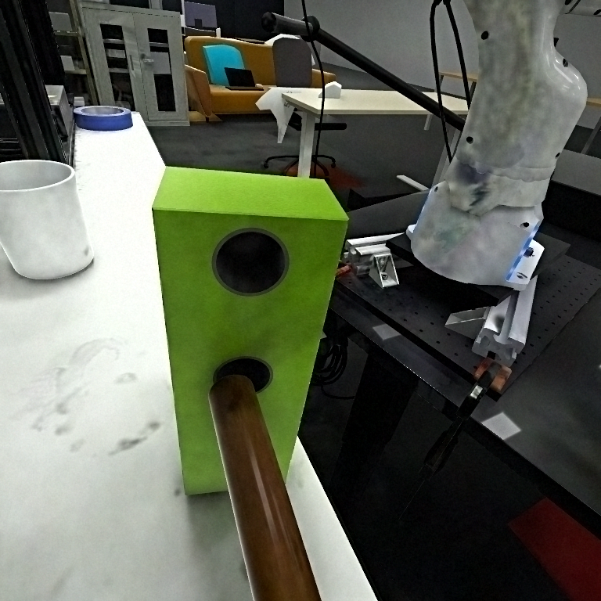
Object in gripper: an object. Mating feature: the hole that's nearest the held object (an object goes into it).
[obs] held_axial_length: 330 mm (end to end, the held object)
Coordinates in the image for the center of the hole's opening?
(243,377)
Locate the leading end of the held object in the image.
(229,386)
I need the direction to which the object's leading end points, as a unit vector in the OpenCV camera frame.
[-0.35, -0.62, 0.71]
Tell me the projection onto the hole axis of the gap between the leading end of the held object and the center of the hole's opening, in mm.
4.4
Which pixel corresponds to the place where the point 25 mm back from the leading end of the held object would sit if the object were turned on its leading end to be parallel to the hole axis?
(231,452)
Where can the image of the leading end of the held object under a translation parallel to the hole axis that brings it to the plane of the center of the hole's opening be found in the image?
(229,377)
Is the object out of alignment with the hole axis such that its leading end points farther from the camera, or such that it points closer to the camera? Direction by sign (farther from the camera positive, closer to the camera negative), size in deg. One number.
-1.5
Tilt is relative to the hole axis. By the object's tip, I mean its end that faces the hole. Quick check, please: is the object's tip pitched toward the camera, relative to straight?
Yes
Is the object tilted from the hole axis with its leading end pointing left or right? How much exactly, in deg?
10.7 degrees left
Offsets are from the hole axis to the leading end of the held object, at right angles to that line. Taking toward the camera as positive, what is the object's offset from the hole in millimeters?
1.1 mm
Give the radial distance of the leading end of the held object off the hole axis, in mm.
5.2
